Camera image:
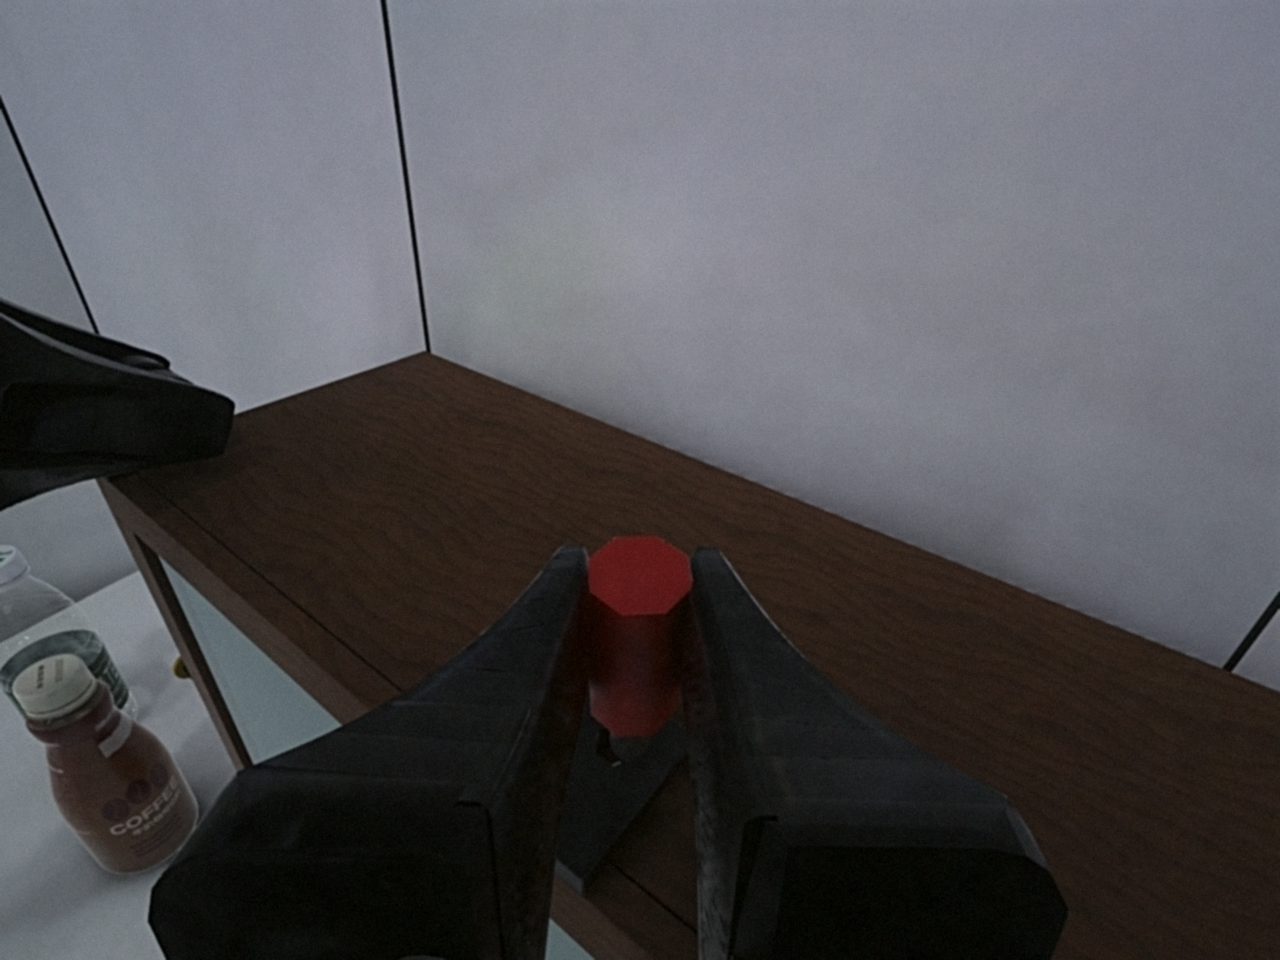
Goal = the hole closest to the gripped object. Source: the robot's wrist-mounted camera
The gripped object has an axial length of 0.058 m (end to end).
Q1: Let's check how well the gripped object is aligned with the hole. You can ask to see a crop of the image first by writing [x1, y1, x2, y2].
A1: [520, 590, 780, 850]
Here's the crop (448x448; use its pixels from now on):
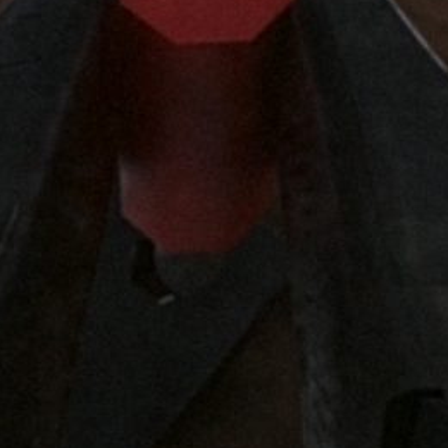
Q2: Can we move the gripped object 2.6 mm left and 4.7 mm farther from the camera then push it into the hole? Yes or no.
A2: No. Tilt the gripped object's tail end 8° farther from the camera, pivoting on its leading end. Then make that move, and push it straight in.
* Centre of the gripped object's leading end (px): (187,280)
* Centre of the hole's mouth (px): (167,264)
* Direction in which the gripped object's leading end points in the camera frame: [-0.04, 0.75, 0.66]
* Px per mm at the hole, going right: 7.8
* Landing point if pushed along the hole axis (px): (186,298)
